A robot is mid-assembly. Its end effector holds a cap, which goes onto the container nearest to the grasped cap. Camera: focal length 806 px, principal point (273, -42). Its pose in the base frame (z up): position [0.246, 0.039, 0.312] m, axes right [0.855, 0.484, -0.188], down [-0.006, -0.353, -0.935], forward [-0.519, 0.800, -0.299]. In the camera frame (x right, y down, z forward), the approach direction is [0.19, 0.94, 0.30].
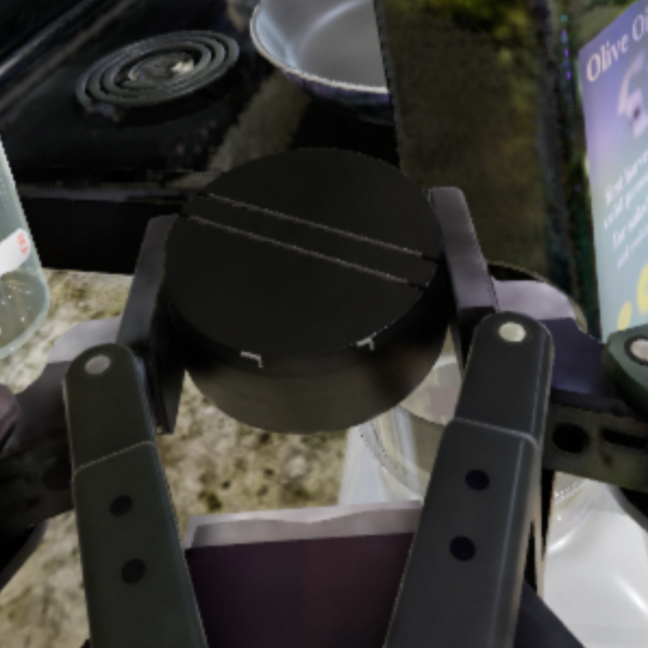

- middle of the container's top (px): (471, 335)
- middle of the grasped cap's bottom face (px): (311, 308)
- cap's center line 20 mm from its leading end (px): (299, 235)
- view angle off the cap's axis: 42°
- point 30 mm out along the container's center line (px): (454, 223)
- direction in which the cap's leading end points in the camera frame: [0.14, 0.90, 0.41]
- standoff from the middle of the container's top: 22 mm
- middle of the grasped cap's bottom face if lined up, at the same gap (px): (459, 254)
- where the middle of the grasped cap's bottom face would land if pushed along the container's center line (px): (329, 391)

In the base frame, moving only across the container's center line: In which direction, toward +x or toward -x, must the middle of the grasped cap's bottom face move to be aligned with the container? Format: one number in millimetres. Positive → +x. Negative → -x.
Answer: 24

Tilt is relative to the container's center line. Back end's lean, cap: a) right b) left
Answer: a

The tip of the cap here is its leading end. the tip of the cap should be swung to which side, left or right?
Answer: right

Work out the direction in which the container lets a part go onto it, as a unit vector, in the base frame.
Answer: [0.00, 0.00, -1.00]

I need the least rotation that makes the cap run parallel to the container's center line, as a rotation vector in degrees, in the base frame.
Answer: [-5, -6, 0]

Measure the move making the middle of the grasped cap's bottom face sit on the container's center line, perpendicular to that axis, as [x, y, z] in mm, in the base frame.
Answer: [24.0, 24.2, 0.0]

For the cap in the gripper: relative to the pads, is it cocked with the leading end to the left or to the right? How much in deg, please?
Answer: 0°

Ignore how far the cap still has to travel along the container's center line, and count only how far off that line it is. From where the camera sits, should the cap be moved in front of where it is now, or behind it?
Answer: behind

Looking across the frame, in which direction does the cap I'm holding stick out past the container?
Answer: To the left.

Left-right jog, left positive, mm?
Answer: -33 mm

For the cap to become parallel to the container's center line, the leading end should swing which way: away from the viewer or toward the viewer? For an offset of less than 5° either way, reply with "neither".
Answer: toward

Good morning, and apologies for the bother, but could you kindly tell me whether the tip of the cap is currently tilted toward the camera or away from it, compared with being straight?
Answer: Away
